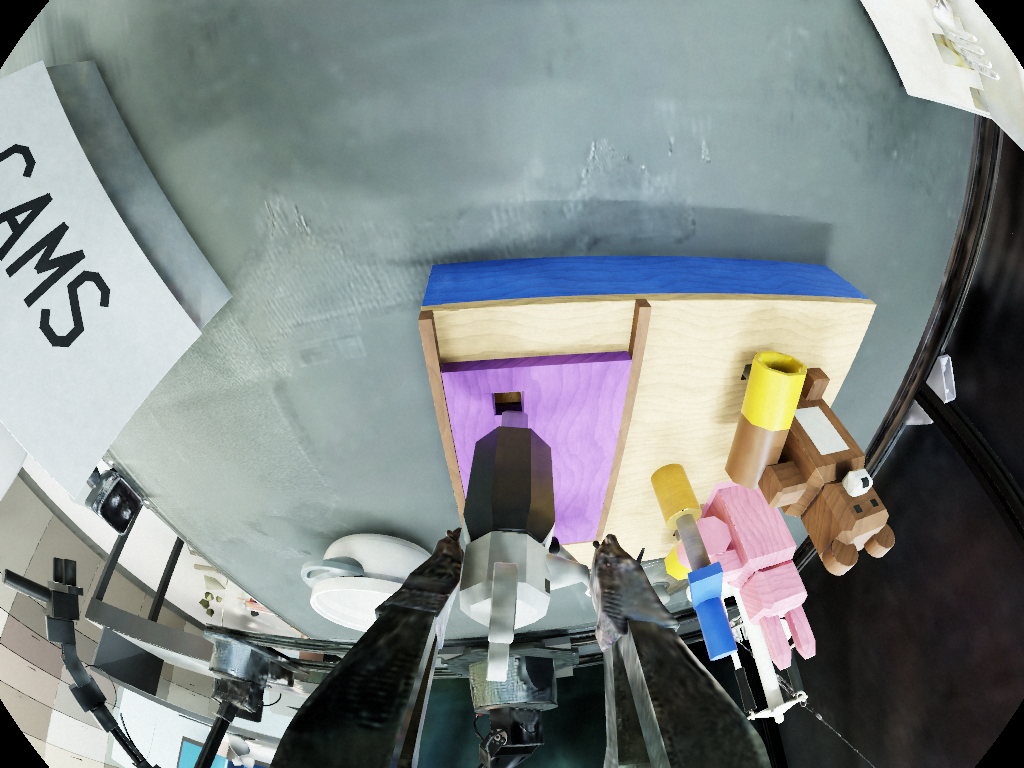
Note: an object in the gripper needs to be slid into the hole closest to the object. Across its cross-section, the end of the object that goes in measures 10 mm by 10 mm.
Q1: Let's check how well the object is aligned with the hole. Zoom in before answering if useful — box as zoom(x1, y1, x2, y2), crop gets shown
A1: zoom(430, 340, 570, 480)
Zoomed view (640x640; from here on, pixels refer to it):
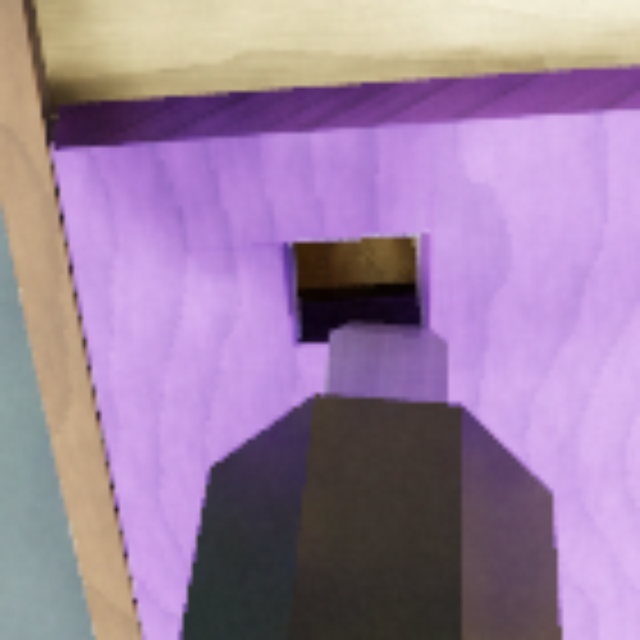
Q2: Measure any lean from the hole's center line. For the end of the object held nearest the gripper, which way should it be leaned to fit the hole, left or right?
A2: right
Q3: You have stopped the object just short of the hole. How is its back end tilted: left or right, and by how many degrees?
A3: Left, 5°
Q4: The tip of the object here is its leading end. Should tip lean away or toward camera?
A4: toward
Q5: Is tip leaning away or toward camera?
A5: away
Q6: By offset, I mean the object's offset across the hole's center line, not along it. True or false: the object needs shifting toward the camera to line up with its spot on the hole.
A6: True
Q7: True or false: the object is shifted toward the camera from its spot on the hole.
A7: False
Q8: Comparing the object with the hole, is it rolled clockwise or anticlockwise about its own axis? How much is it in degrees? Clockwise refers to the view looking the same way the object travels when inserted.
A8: Clockwise, 6 deg
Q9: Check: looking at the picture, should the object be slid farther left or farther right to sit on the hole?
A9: Farther left
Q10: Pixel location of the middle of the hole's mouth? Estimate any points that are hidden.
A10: (358, 293)
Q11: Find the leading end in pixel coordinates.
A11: (386, 357)
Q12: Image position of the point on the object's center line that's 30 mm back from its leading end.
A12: (373, 583)
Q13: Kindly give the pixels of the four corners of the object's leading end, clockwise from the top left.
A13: (342, 314), (436, 321), (429, 398), (337, 391)
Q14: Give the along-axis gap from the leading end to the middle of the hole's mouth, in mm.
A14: 3.6 mm
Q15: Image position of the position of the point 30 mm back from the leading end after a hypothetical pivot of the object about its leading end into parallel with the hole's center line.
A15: (414, 626)
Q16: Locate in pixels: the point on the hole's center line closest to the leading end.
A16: (361, 321)
